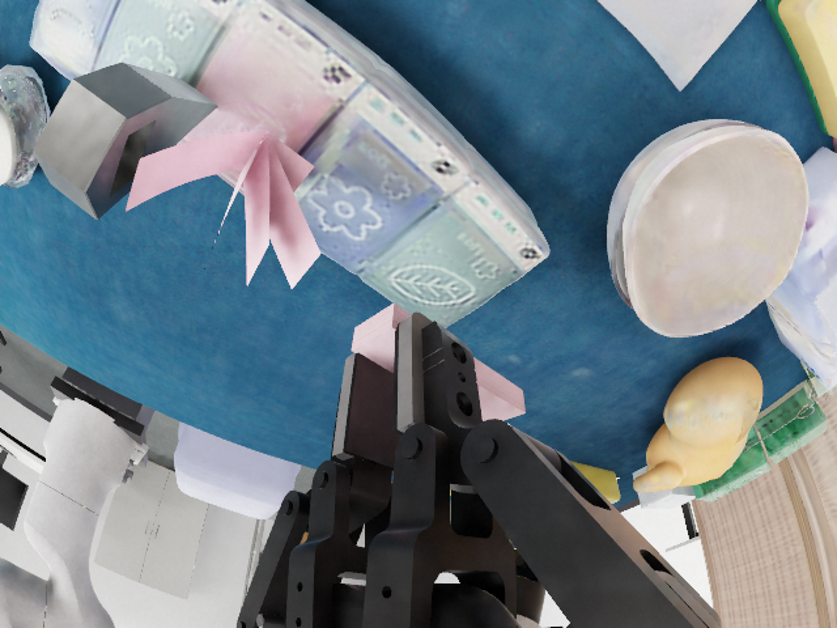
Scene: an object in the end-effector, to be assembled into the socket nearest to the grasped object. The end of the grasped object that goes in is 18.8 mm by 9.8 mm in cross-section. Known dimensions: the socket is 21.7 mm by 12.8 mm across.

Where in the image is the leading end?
(372, 327)

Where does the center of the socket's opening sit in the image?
(131, 158)

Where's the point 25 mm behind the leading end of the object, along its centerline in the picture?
(427, 360)

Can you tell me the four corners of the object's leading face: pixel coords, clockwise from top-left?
(355, 327), (394, 302), (391, 327), (351, 351)

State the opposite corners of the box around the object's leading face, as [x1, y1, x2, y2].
[351, 302, 394, 351]

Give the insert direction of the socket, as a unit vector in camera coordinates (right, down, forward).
[-0.72, -0.51, -0.47]

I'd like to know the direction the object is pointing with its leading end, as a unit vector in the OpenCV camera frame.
[-0.69, -0.48, -0.55]

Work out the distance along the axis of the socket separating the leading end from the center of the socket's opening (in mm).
88

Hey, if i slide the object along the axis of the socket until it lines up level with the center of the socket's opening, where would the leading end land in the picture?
(128, 159)

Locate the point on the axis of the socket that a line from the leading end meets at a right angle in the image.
(371, 324)

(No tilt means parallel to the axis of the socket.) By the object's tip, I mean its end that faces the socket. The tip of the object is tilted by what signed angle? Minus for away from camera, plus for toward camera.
+5°

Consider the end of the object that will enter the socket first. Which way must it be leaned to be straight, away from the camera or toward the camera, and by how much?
Away from the camera, 5°

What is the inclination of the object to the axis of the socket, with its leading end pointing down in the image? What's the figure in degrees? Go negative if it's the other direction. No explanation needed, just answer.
1

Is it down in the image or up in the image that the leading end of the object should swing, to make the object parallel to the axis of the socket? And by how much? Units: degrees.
1° up

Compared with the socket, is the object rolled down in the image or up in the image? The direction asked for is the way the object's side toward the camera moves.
Down

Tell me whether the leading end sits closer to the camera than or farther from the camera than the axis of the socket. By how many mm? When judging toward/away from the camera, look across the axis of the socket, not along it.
2 mm closer

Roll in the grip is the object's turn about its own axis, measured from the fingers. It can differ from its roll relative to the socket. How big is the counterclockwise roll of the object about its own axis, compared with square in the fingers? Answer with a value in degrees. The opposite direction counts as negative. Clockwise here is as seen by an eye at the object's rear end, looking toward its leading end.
5
